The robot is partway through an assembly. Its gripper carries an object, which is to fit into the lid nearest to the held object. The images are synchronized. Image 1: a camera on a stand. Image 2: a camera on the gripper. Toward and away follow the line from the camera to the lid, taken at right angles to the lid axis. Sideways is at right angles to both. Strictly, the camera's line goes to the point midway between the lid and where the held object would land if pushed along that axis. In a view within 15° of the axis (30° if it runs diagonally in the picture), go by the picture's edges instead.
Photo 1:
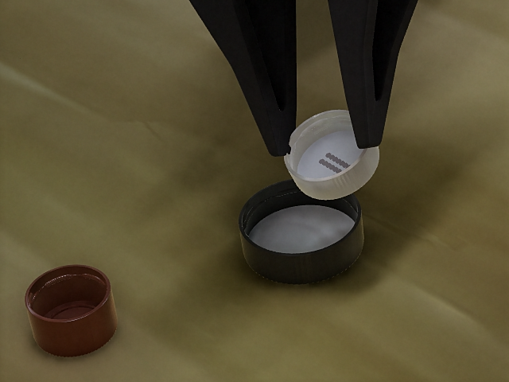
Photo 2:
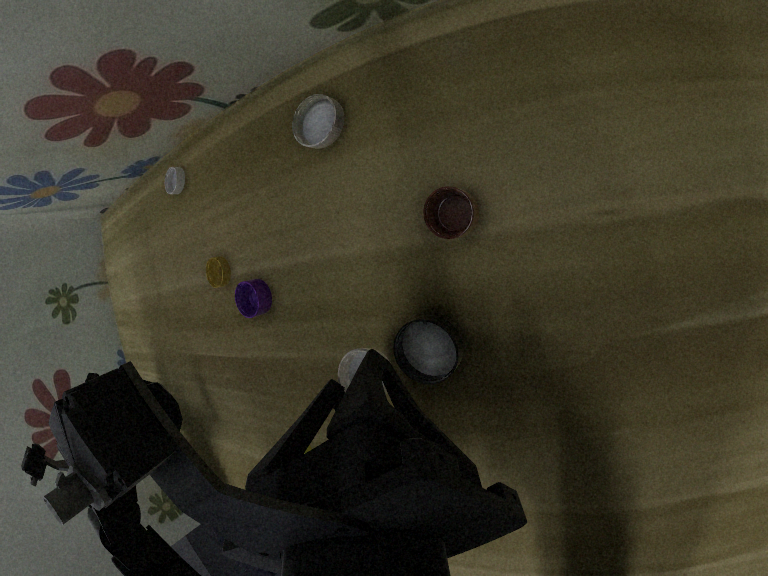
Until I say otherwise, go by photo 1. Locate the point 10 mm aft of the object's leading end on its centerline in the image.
[327, 146]
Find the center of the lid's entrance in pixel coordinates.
[299, 215]
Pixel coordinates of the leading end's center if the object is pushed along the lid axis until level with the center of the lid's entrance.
[345, 238]
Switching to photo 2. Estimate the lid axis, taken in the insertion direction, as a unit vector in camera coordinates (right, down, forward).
[0.46, -0.17, 0.87]
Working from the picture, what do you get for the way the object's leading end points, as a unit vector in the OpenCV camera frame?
[0.46, 0.14, 0.88]
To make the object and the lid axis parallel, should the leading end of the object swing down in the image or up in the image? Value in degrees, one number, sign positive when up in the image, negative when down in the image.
13
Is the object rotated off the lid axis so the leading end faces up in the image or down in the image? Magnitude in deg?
13° down
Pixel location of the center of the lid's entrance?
[424, 353]
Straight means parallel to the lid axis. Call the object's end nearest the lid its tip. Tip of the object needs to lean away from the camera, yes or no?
No
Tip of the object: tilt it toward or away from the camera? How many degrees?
Toward, 12°
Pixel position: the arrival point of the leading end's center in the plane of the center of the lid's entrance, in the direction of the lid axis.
[394, 355]
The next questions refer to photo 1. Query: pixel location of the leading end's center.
[337, 165]
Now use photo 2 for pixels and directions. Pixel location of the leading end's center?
[370, 374]
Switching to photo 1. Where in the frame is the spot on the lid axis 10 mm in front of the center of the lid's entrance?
[296, 193]
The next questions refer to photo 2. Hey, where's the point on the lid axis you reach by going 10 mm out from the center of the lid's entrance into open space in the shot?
[418, 358]
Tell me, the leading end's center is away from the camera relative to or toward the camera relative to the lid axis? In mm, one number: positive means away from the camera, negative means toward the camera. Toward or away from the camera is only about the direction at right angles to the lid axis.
18.4
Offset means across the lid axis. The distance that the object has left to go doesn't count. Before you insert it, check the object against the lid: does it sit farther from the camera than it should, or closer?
Farther
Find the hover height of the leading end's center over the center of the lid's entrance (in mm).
31.8
